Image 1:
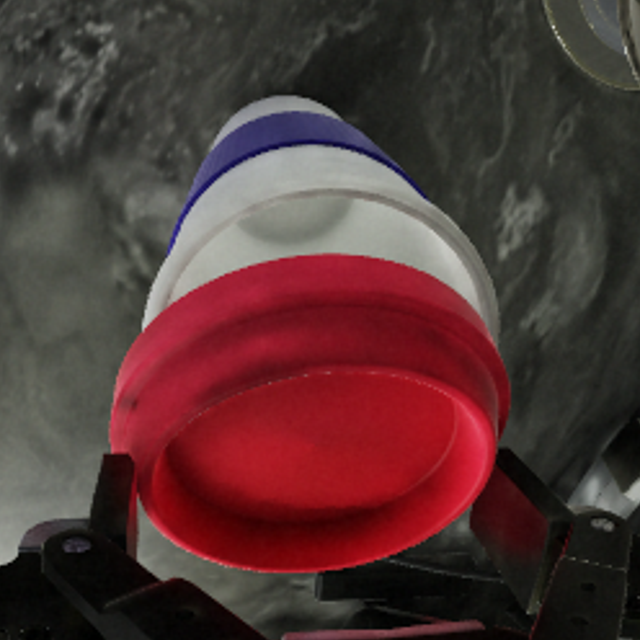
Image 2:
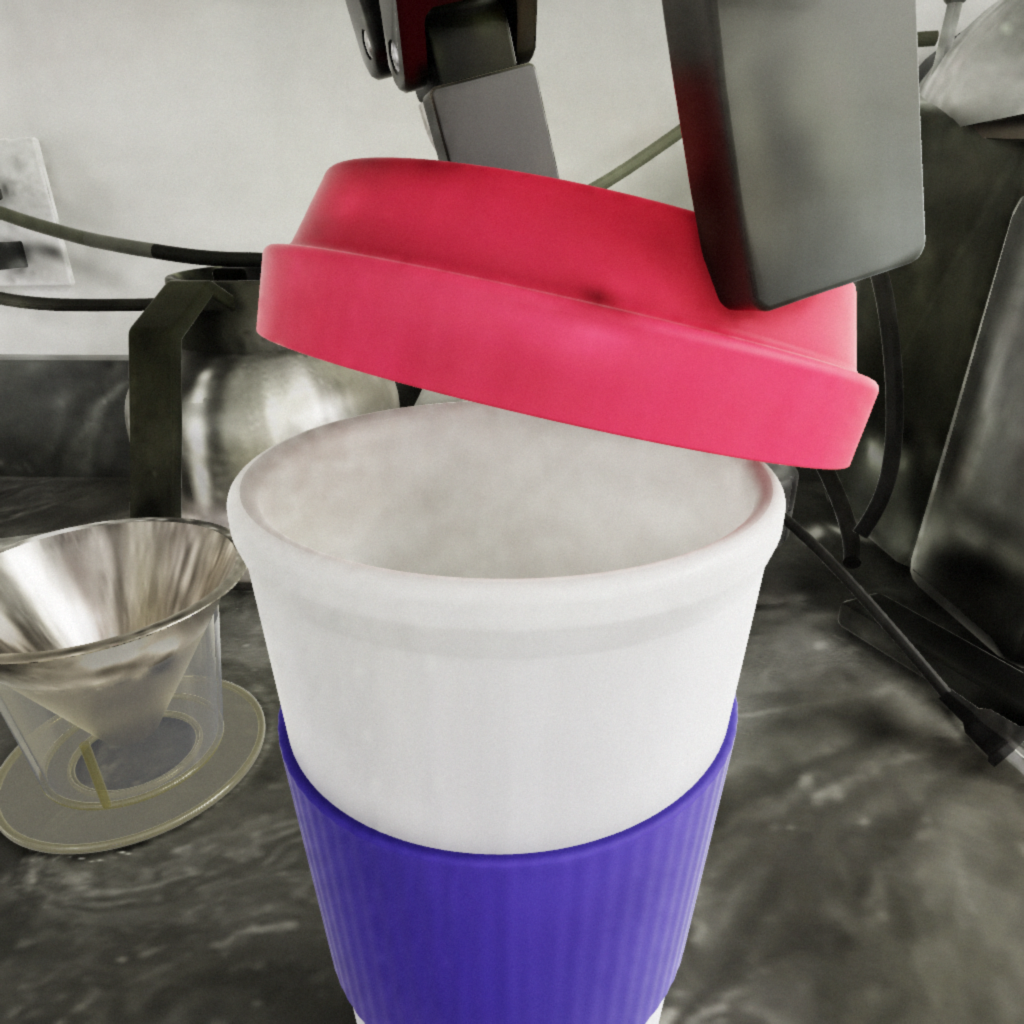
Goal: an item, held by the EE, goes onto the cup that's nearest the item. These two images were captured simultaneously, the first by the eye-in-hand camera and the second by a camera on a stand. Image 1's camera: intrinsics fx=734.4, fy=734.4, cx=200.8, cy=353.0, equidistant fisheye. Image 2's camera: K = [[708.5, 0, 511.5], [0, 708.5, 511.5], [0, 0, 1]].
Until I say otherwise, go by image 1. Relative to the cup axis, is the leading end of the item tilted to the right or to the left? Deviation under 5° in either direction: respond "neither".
neither

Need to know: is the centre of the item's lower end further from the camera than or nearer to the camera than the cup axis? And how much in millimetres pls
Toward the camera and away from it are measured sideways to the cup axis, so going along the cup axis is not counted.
5.1 mm further

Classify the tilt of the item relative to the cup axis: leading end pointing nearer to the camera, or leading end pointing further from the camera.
Nearer
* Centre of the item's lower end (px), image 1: (308,407)
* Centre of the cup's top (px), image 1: (324,357)
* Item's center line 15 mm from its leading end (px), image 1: (316,459)
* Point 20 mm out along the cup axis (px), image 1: (333,403)
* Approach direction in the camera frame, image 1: [0.04, -0.51, 0.86]
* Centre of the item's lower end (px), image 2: (552,390)
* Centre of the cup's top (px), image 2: (506,461)
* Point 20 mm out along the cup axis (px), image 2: (506,341)
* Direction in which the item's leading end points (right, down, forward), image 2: [-0.22, 0.95, 0.24]
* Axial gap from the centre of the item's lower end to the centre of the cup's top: 12.6 mm
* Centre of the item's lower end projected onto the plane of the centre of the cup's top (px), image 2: (550,465)
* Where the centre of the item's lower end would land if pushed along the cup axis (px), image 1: (304,378)
